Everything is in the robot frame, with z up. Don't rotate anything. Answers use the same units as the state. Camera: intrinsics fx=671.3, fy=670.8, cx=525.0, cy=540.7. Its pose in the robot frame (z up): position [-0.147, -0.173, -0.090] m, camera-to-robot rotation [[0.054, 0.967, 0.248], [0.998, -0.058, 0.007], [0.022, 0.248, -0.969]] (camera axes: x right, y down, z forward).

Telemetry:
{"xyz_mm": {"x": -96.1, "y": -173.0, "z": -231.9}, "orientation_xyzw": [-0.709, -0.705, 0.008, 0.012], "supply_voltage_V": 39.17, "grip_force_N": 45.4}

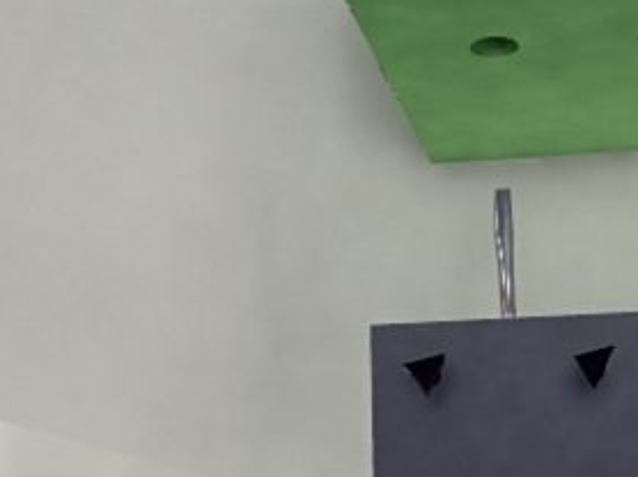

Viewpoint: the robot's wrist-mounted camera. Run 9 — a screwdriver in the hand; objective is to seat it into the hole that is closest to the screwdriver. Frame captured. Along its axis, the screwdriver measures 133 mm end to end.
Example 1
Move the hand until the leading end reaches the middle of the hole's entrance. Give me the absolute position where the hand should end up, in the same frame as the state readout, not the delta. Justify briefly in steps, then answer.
Now at {"x": -96.1, "y": -173.0, "z": -231.9}
Move by {"x": -23.3, "y": 0.1, "z": -0.3}
x: -96.1 - 23.3 = -119.4
y: -173.0 + 0.1 = -172.9
z: -231.9 - 0.3 = -232.2
Answer: {"x": -119.4, "y": -172.9, "z": -232.2}

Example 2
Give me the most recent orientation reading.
[-0.709, -0.705, 0.008, 0.012]
